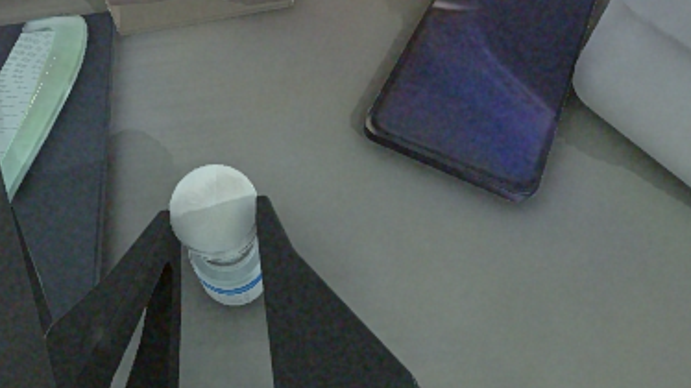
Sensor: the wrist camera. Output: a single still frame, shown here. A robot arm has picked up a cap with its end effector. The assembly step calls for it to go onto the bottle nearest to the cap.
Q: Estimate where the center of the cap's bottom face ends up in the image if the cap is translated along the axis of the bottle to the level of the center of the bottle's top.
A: (224, 235)
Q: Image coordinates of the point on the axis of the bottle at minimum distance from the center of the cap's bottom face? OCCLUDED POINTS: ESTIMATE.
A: (218, 217)
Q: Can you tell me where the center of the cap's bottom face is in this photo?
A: (218, 216)
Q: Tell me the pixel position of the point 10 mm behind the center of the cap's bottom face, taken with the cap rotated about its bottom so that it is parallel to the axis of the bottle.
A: (214, 203)
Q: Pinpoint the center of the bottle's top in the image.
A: (224, 235)
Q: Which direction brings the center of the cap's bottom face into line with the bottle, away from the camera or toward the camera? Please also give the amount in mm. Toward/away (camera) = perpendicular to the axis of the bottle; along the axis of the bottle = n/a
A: 0 mm
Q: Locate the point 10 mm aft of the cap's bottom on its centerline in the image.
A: (213, 208)
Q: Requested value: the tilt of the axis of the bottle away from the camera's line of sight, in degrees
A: 21.6 deg
